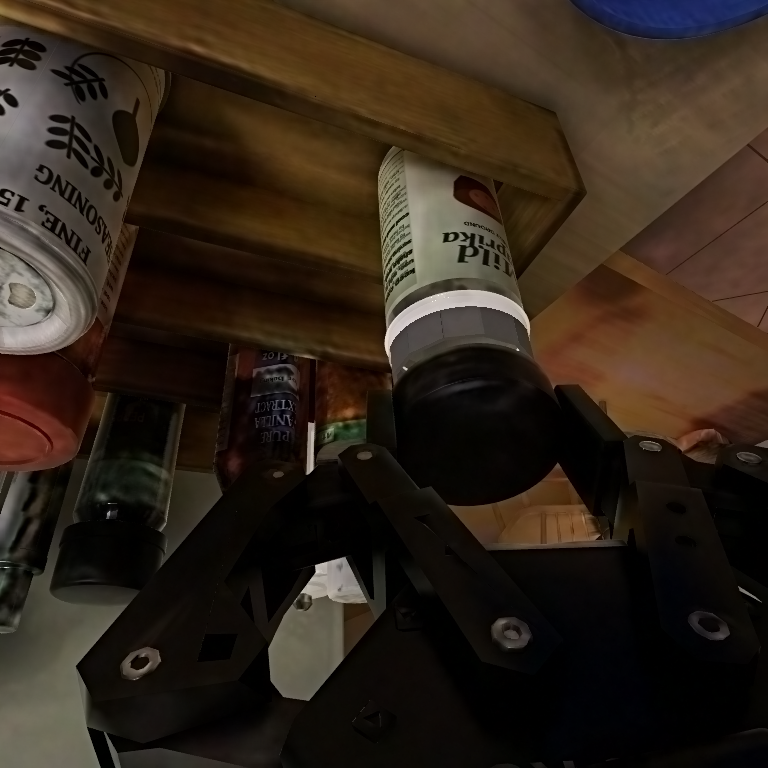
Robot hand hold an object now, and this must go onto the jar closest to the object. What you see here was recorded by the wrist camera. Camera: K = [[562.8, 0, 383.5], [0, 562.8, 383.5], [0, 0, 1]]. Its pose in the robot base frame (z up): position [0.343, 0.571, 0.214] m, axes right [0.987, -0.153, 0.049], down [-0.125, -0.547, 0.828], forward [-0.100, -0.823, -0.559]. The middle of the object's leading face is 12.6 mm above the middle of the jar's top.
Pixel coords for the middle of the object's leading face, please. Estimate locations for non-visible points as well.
(469, 412)

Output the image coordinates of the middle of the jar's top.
(462, 378)

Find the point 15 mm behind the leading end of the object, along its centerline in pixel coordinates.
(477, 446)

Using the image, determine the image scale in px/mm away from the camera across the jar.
1.7

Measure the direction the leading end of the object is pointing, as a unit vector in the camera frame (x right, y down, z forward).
[-0.04, -0.61, 0.79]

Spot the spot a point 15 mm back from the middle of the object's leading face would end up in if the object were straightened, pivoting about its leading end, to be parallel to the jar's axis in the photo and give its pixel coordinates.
(475, 456)

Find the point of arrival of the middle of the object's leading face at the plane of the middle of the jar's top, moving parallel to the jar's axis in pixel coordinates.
(463, 378)

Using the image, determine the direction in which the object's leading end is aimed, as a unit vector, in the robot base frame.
[-0.04, -0.31, -0.95]

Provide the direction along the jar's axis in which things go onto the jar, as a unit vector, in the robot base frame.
[0.00, 0.00, -1.00]

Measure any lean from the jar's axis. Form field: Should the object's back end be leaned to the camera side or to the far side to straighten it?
The back end should be leaned 18° to the far side.

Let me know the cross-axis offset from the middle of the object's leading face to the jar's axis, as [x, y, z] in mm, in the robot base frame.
[-0.4, -0.1, 0.0]

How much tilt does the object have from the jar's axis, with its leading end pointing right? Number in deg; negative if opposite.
-3

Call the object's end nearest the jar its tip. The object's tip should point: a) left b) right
b

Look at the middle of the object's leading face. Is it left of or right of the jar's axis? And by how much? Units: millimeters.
0 mm
